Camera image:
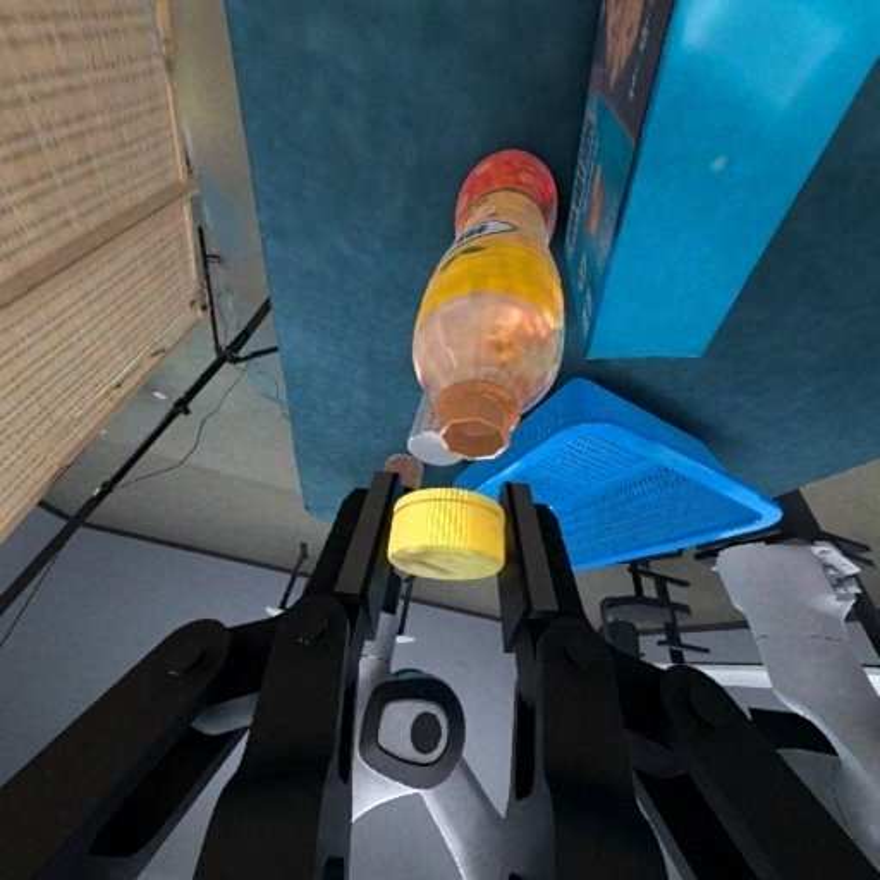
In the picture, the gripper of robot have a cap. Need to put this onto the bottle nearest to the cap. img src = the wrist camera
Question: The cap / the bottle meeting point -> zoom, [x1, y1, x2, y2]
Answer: [290, 320, 560, 590]
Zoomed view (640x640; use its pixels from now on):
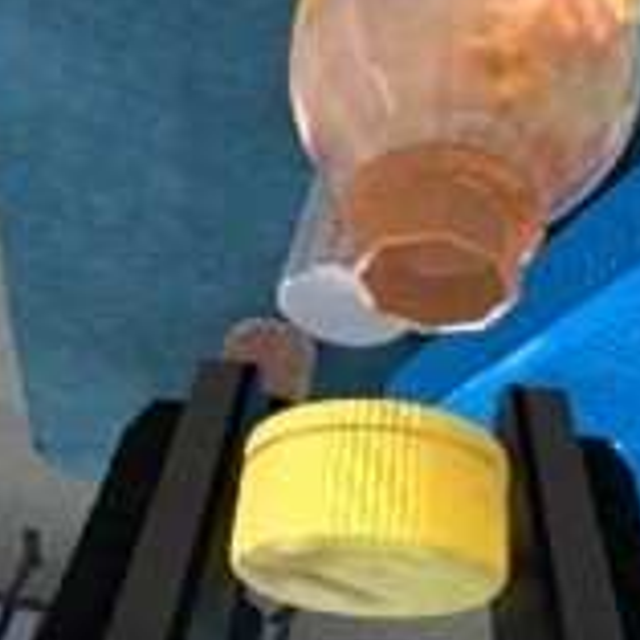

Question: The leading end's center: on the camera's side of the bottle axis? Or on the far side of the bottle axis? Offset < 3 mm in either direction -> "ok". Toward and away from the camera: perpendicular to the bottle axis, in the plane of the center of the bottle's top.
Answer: Camera's side

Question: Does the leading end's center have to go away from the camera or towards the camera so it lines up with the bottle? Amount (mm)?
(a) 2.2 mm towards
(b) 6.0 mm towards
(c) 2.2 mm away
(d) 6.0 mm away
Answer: d

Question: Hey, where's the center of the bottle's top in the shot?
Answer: (433, 287)

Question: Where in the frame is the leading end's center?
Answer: (375, 460)

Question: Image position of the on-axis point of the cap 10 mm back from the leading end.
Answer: (370, 545)

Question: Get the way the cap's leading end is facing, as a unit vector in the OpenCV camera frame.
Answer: [0.07, -0.80, 0.59]

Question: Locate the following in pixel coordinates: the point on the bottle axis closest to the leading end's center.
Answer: (410, 485)

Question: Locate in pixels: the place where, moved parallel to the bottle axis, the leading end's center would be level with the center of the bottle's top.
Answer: (405, 257)
